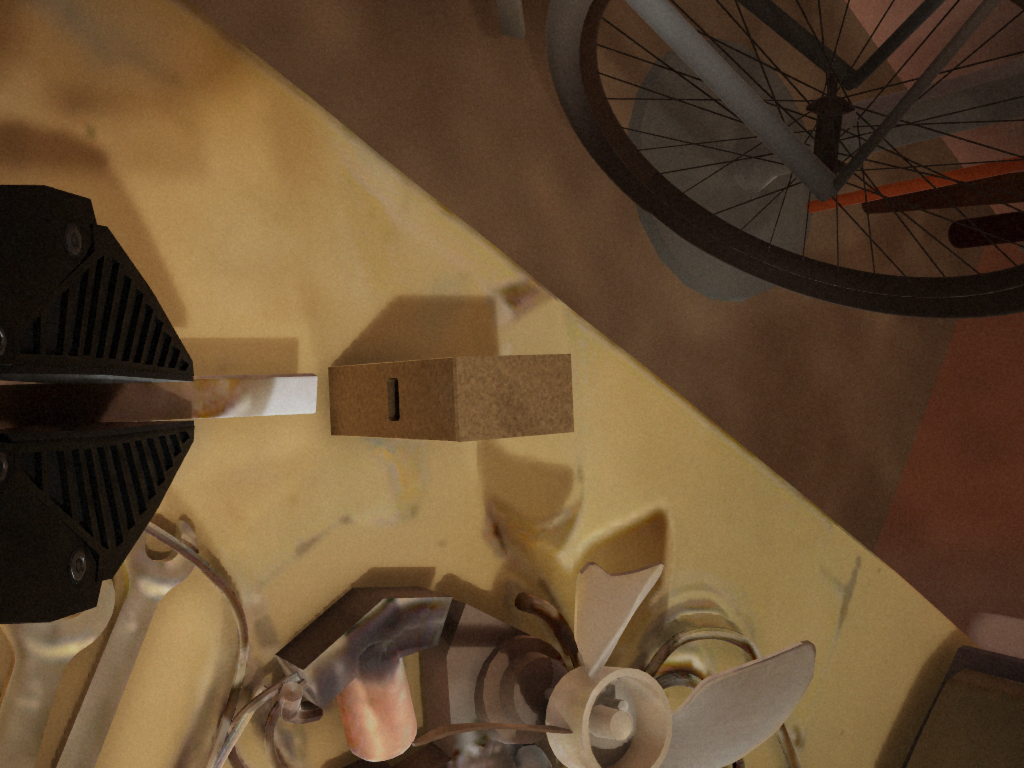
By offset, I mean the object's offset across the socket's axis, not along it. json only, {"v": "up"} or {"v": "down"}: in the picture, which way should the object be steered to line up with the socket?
{"v": "down"}

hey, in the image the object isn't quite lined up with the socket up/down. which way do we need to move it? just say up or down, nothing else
down

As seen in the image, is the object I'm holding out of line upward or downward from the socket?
upward

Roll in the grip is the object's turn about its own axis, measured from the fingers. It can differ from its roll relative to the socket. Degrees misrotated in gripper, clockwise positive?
+11°

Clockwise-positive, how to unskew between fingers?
-11°

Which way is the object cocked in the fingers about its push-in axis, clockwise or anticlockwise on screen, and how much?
clockwise, 11°

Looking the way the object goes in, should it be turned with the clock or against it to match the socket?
Against it

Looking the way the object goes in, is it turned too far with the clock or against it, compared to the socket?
With it

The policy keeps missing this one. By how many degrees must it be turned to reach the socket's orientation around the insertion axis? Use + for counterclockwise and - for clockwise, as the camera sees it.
11°

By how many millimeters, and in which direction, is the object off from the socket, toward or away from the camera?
2.9 mm away from the camera
